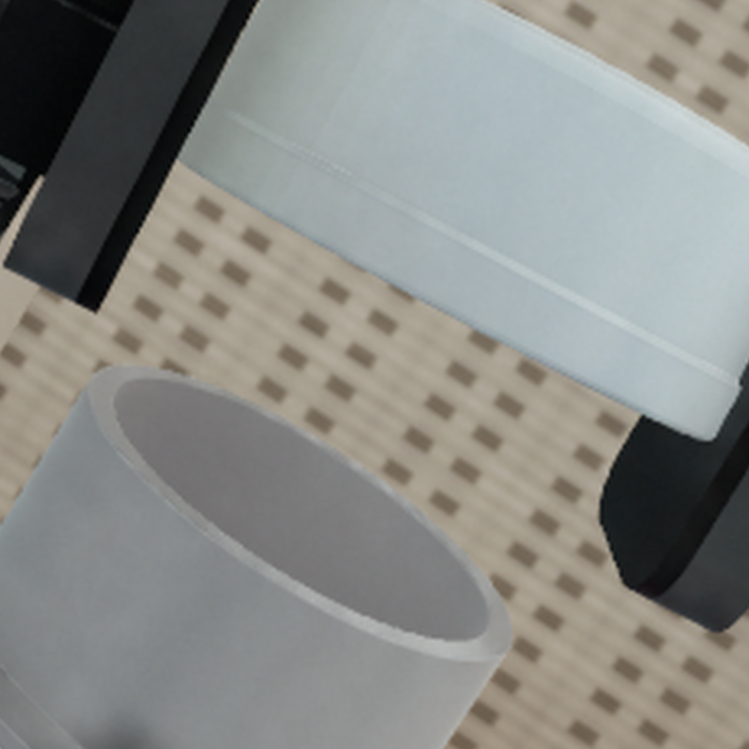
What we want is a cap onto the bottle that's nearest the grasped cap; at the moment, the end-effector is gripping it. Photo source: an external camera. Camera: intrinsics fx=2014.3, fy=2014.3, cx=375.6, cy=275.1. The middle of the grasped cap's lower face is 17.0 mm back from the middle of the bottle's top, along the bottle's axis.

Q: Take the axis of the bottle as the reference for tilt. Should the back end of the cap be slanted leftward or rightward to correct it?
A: It should be slanted rightward.

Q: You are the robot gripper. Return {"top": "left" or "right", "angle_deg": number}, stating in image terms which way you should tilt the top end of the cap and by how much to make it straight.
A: {"top": "right", "angle_deg": 5}

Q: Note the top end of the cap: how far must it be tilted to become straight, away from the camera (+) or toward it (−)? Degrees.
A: -8°

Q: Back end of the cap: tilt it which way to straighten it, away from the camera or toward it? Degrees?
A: Toward the camera, 8°

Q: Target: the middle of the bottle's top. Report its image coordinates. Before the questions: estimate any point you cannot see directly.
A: [306, 501]

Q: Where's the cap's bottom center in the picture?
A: [440, 297]

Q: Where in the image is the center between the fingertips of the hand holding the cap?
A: [405, 346]

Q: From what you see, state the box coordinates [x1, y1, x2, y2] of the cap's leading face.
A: [171, 155, 711, 443]

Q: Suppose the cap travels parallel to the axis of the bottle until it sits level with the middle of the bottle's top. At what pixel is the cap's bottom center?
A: [306, 504]
